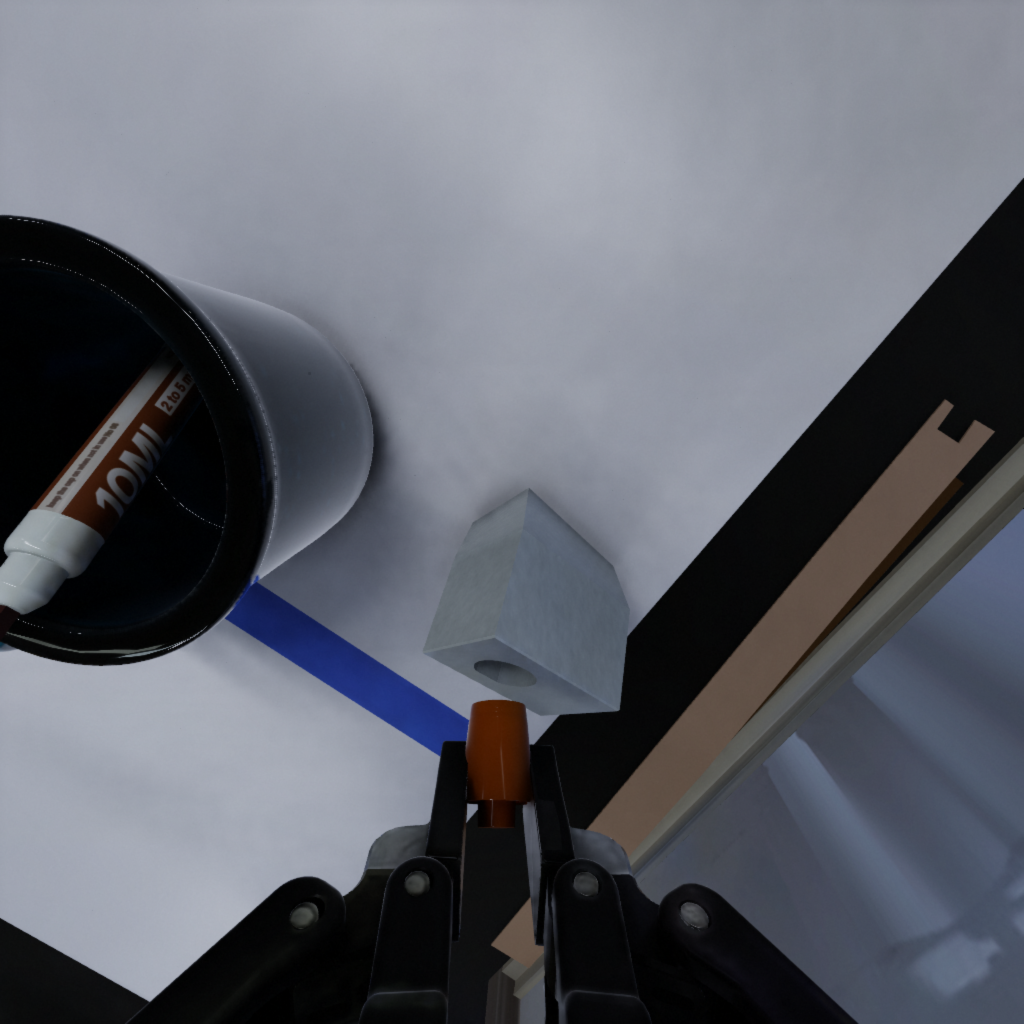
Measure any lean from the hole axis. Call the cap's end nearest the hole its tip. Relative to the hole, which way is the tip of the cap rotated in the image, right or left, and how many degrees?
Left, 13 degrees
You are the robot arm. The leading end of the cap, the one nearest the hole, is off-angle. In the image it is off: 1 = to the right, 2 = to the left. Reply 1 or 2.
2
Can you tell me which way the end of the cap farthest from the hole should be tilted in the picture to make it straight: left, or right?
Left
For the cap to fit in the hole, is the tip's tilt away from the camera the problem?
No
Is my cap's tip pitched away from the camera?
No.
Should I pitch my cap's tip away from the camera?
Yes.
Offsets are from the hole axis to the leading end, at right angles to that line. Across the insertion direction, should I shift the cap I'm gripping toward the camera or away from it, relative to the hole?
I should shift it away from the camera.
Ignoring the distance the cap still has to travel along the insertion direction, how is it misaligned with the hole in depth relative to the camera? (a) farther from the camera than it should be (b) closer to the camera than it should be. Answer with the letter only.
b
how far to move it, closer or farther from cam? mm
farther, 3 mm
